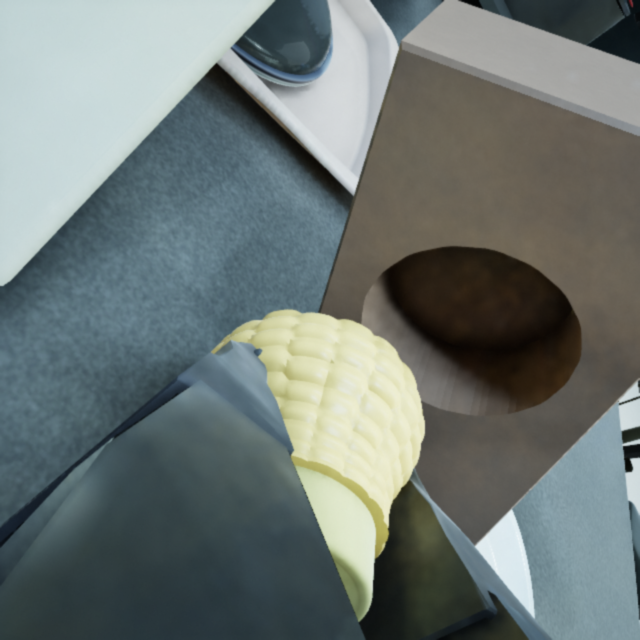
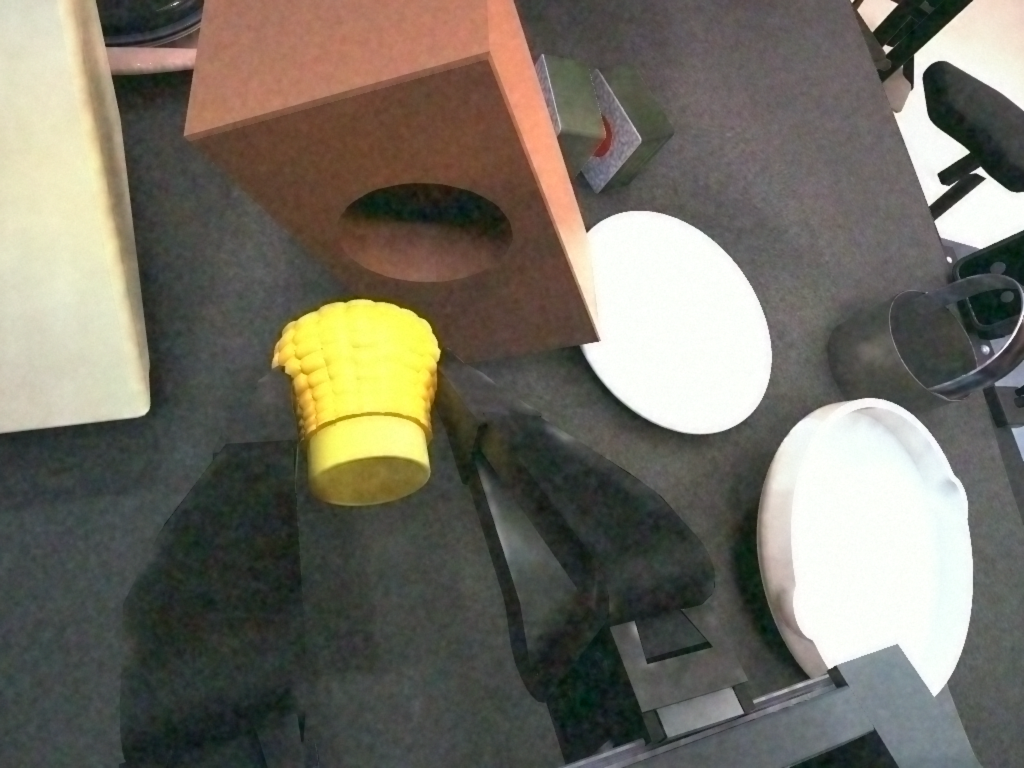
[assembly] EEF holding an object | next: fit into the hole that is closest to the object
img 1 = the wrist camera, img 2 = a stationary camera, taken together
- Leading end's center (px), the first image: (311, 396)
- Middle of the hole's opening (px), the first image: (463, 339)
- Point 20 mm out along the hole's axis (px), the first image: (444, 414)
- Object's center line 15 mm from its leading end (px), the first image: (297, 460)
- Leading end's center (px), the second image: (357, 348)
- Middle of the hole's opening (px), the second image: (426, 238)
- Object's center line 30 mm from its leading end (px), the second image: (368, 457)
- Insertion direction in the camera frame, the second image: [-0.05, -0.94, 0.35]
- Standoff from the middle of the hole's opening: 21.0 mm
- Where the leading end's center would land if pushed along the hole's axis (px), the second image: (360, 273)
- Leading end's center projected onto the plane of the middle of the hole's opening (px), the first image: (347, 325)
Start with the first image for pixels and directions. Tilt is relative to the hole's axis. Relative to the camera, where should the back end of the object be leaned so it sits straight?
Away from the camera
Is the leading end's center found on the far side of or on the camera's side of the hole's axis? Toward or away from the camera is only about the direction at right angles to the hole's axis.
Far side
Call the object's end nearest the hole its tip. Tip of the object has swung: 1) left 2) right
1
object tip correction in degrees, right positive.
12
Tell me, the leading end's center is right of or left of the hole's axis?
Left
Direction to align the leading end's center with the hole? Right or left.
Right
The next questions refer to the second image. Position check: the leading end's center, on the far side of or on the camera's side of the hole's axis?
Far side
